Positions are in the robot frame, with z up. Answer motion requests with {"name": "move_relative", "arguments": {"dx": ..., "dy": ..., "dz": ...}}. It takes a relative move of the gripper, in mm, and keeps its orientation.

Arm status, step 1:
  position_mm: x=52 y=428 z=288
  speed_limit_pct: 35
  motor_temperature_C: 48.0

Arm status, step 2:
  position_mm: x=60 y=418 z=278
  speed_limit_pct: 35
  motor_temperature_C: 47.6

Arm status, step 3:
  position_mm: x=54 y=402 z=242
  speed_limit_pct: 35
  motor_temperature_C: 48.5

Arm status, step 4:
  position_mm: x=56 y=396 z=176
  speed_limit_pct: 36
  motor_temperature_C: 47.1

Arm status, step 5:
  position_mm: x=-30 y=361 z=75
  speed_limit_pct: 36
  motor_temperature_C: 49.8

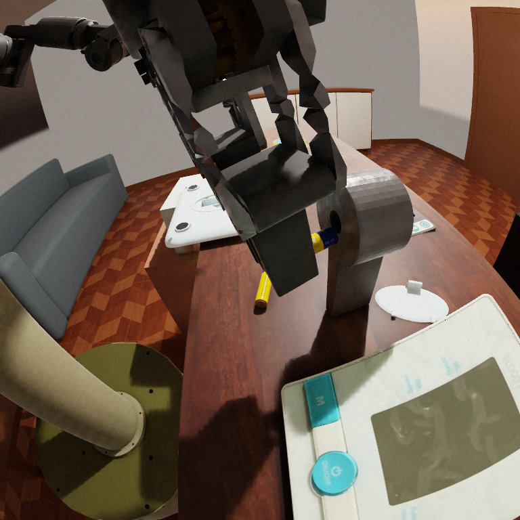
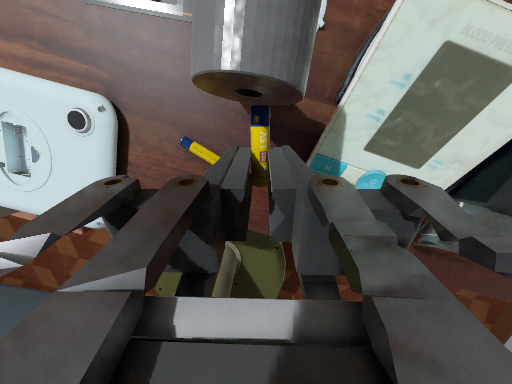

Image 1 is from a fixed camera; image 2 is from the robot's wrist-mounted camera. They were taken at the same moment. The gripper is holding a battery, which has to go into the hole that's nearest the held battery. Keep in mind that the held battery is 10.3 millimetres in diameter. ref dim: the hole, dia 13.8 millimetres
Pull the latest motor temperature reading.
49.8 C
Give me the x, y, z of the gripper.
x=-30 y=361 z=75
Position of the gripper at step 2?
x=60 y=418 z=278
